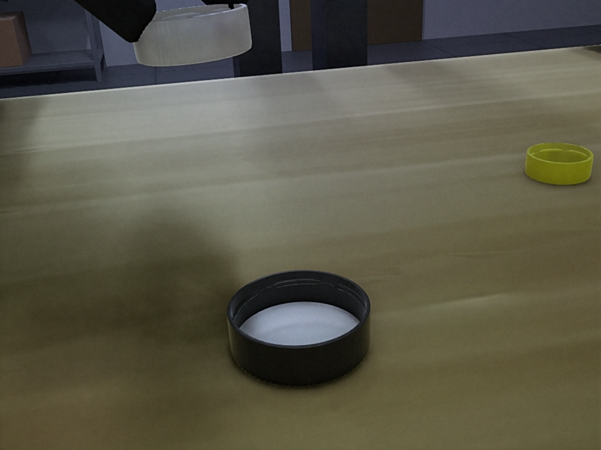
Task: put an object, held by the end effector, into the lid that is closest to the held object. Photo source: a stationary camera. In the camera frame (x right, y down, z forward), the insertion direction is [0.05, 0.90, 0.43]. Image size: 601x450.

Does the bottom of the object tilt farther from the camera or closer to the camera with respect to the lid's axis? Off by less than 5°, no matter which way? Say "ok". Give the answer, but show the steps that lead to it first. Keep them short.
If it were straight, the object would be seen about 79° from end-on
It's seen about 82° from end-on
Its upper end leans 82 - 79 = 3° farther from the camera, so its bottom points closer to the camera
Answer: ok

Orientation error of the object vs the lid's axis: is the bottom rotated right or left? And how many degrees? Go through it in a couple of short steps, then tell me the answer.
Bottom at (195, 55)
10 mm back along its center line: (188, 15)
If it were straight, that would be at (190, 15)
The difference has a component of 2.2 px left
At about 3.94 px/mm, that's 2.2 / 3.94 = 0.6 mm
Its upper end leans asin(0.6 / 10) = 3° that way, so its bottom points right
Answer: Right, 3°

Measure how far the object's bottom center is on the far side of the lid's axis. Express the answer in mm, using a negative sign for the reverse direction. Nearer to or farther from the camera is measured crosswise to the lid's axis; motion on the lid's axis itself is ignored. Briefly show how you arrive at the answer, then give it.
Bottom at (195, 55), lid at (298, 304)
Gap along the axis ≈ 74.4 mm
Pushed straight in, it lands at (222, 296)
Its miss has a component of 14.9 px farther from the camera
Scale that way ≈ 1.73 px/mm
Offset = 14.9 / 1.73 = 8.6 mm
Answer: 8.6

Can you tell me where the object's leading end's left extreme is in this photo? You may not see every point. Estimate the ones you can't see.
(137, 62)

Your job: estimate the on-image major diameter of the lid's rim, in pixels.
136 px

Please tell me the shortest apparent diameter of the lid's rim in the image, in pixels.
73 px

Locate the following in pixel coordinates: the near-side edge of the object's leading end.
(192, 64)

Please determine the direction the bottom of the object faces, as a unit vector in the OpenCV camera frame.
[0.10, 0.91, 0.40]

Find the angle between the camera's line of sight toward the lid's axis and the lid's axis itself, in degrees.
58°

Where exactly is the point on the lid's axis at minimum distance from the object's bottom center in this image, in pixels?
(284, 55)

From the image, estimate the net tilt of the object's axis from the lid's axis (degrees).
4°
